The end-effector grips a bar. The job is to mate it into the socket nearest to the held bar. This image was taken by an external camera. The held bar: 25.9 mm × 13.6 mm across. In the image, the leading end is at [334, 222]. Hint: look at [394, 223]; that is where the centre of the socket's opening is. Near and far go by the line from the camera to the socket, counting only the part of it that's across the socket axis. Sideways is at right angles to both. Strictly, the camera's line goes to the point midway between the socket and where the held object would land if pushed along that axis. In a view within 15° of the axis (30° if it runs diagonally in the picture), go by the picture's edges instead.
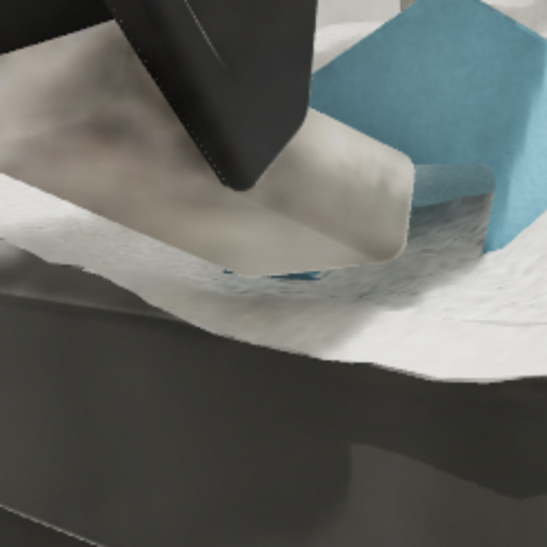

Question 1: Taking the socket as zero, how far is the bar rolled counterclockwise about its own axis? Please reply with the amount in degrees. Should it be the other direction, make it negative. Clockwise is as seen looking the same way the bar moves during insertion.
7

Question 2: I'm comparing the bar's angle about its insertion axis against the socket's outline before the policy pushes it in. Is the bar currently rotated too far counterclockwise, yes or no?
Yes.

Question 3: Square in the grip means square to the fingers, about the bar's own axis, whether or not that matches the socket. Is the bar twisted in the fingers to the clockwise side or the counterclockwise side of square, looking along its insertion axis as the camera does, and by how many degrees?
the counterclockwise side, 7 degrees

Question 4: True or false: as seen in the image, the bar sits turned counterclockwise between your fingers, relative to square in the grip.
True

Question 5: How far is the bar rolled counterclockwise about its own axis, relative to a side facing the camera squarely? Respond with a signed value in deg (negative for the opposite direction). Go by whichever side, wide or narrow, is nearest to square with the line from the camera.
25

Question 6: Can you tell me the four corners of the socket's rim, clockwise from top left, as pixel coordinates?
[323, 166], [499, 162], [475, 287], [299, 277]

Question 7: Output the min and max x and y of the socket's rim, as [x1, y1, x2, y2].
[299, 162, 499, 287]

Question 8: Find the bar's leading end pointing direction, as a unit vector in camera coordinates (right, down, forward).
[0.68, 0.24, 0.69]

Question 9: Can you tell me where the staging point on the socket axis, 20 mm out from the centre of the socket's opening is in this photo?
[295, 174]

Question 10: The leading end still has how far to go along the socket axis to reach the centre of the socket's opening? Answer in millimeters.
11.6 mm

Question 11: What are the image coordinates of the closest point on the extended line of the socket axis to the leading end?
[339, 195]

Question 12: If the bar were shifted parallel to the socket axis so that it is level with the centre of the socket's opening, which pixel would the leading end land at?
[390, 248]
